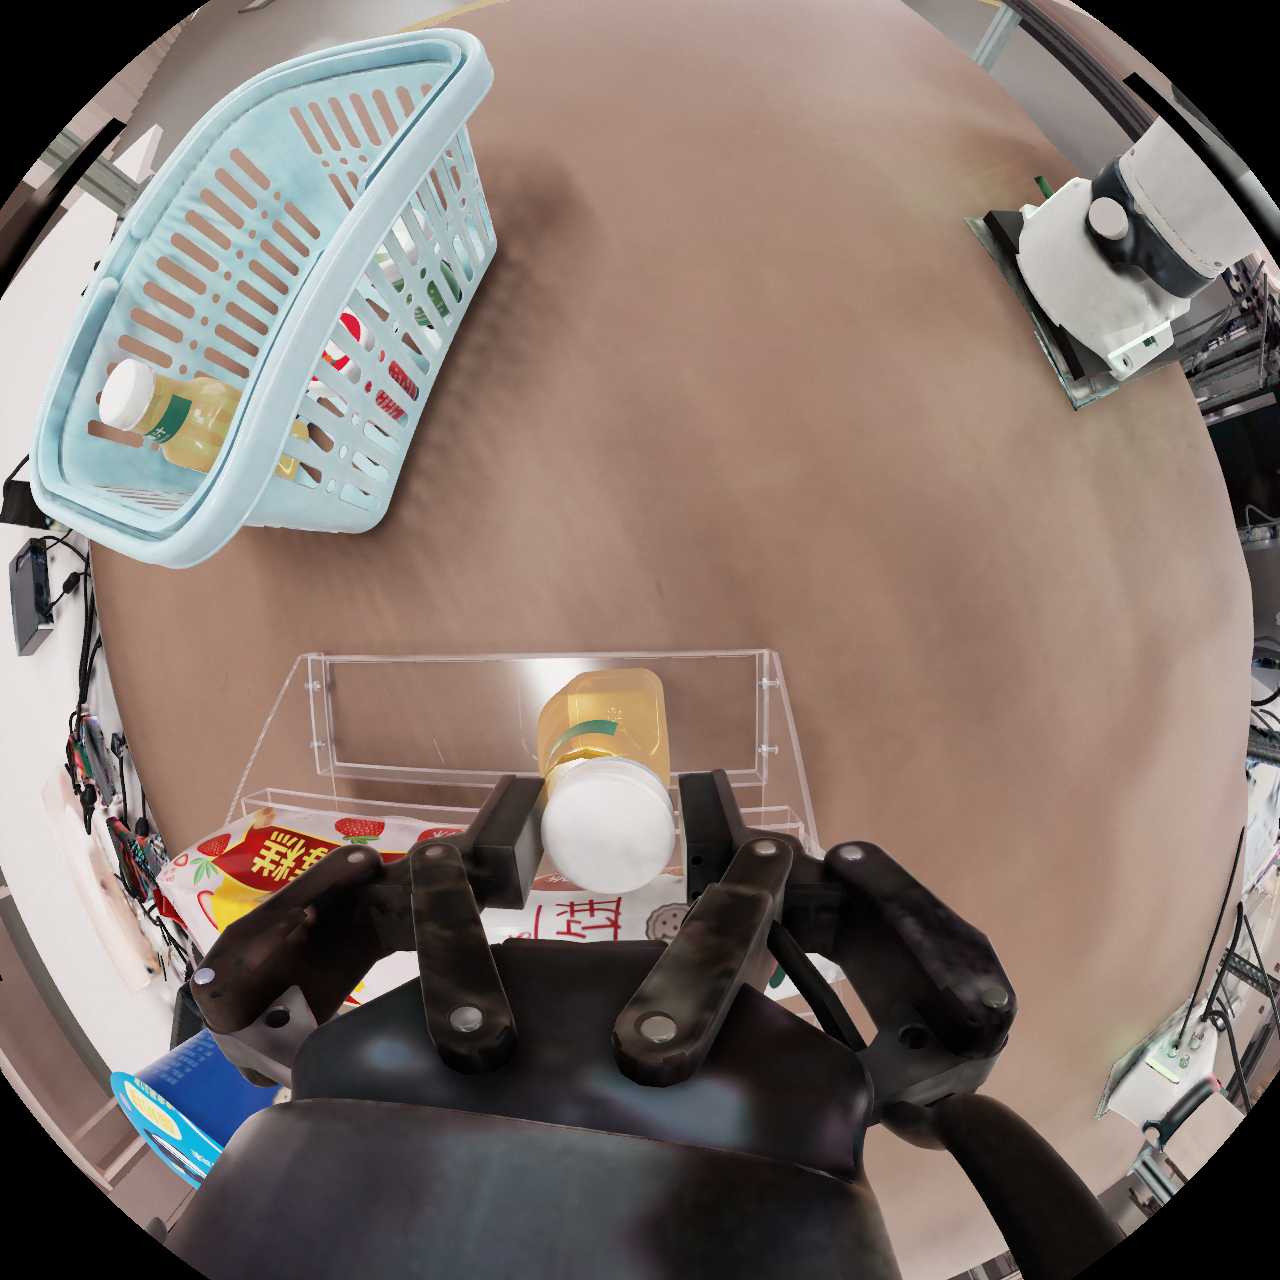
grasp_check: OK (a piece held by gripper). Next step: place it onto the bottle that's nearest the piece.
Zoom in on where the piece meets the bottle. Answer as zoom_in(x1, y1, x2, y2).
zoom_in(490, 710, 730, 950)
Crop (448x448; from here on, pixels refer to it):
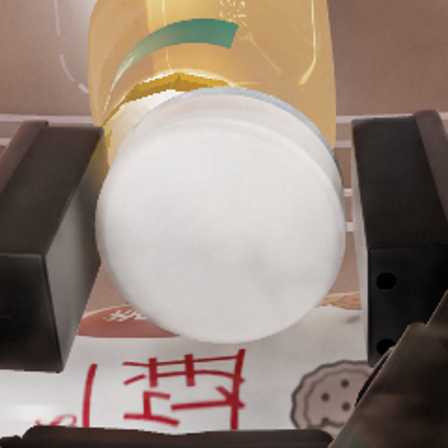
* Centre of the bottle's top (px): [179, 180]
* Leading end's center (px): [226, 197]
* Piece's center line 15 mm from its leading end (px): [219, 233]
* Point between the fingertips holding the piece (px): [231, 165]
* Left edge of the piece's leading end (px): [113, 165]
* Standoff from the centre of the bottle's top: 8.4 mm
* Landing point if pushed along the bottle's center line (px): [230, 180]
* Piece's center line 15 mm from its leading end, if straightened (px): [219, 232]
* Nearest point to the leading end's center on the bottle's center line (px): [173, 197]

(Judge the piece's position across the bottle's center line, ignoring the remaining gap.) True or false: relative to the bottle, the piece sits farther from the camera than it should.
False

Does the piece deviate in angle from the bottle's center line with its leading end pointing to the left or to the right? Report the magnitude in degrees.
0°

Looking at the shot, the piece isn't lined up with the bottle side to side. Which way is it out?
Right

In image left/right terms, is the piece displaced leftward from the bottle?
No
